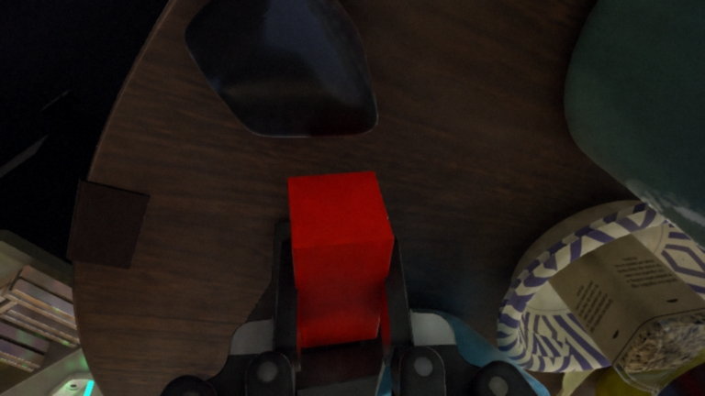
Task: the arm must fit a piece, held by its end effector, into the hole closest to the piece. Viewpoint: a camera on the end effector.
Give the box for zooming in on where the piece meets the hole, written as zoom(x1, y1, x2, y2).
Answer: zoom(180, 110, 460, 390)
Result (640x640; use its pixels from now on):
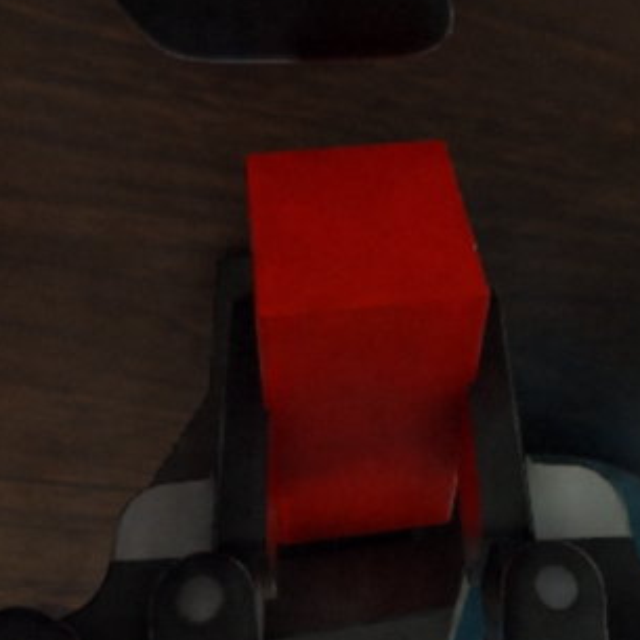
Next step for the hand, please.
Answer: Tilt the piece's tail end 6° further from the camera, pivoting on its leading end. Move the piece 5 mm to the left. Then push it straight in.
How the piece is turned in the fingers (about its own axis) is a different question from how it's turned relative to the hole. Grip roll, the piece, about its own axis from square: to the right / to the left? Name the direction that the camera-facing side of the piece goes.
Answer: right
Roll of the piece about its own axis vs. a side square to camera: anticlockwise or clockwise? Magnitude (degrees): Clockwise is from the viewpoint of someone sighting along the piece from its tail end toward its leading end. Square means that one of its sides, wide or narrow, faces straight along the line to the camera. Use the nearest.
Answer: 9° anticlockwise
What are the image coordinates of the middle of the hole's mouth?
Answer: (327, 473)
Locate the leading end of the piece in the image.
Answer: (353, 456)
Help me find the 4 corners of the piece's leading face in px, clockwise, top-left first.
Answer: (265, 394), (419, 377), (451, 525), (277, 548)
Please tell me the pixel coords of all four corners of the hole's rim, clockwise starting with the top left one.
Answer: (237, 415), (393, 396), (427, 537), (249, 564)
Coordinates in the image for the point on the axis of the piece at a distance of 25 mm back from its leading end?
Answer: (355, 372)
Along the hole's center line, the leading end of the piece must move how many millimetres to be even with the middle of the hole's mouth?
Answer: 5 mm
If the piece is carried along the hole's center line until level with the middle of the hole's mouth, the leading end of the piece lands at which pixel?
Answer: (353, 474)
